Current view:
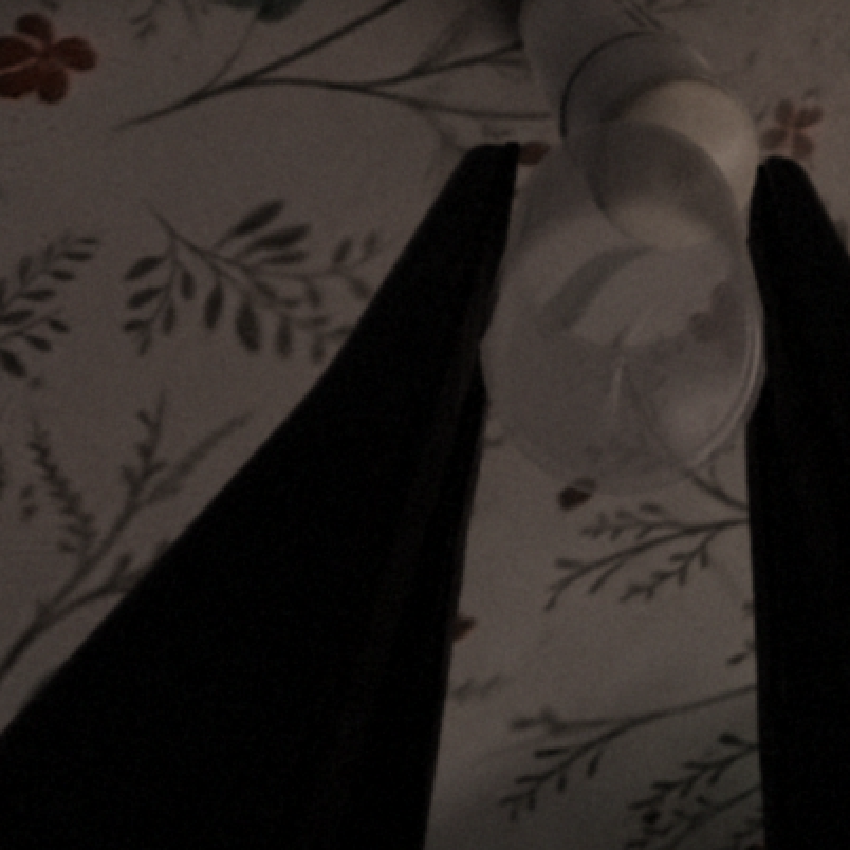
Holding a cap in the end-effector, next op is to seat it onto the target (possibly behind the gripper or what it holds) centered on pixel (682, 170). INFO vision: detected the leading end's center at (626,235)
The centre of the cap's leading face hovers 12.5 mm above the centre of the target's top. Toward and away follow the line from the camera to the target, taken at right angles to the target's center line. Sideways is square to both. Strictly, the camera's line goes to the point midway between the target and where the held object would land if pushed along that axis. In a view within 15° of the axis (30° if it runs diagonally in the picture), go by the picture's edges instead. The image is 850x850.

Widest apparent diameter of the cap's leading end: 234 px
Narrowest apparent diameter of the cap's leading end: 227 px
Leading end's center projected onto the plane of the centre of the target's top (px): (605,192)
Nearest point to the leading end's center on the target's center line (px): (711,210)
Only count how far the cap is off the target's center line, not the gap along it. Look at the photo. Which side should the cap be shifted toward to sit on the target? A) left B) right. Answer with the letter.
B
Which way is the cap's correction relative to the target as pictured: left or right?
Right
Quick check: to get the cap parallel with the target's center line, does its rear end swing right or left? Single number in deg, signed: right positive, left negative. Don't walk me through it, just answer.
+9
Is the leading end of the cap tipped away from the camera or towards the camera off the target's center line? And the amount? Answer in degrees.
9° away
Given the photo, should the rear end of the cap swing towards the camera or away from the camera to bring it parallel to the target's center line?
Away
